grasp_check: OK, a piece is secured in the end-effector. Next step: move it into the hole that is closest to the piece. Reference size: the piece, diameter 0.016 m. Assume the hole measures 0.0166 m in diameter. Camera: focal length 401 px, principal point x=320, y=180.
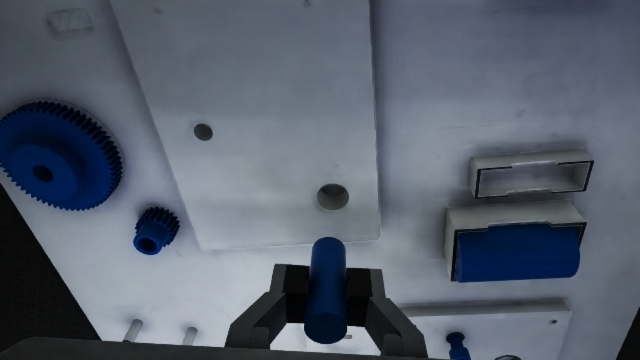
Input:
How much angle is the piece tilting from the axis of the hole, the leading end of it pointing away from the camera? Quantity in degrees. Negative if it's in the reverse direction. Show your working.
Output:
Leading end at x=328, y=250
30 mm back along its center line: x=326, y=294
If it were straight, that would be at x=326, y=300
The difference has a component of 5.4 px closer to the camera
At about 1.67 px/mm, that's 5.4 / 1.67 = 3.2 mm
Its back end leans asin(3.2 / 30) = 6° that way, so its leading end points farther from the camera
So: +6

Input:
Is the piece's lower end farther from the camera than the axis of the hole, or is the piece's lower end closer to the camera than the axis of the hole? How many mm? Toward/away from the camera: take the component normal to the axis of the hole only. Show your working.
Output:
Leading end at x=328, y=250, hole at x=332, y=197
Gap along the axis ≈ 29.9 mm
Pushed straight in, it lands at x=330, y=212
Its miss has a component of 15.1 px farther from the camera
Scale that way ≈ 1.52 px/mm
Offset = 15.1 / 1.52 = 9.9 mm
So: farther, 9.9 mm

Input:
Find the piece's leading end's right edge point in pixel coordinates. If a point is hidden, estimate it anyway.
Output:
x=345, y=251

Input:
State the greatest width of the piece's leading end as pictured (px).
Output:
34 px

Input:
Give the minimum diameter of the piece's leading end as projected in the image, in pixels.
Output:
27 px

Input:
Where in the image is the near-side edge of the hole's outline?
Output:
x=333, y=183

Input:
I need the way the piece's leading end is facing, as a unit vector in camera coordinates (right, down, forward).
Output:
[0.05, -0.44, 0.90]
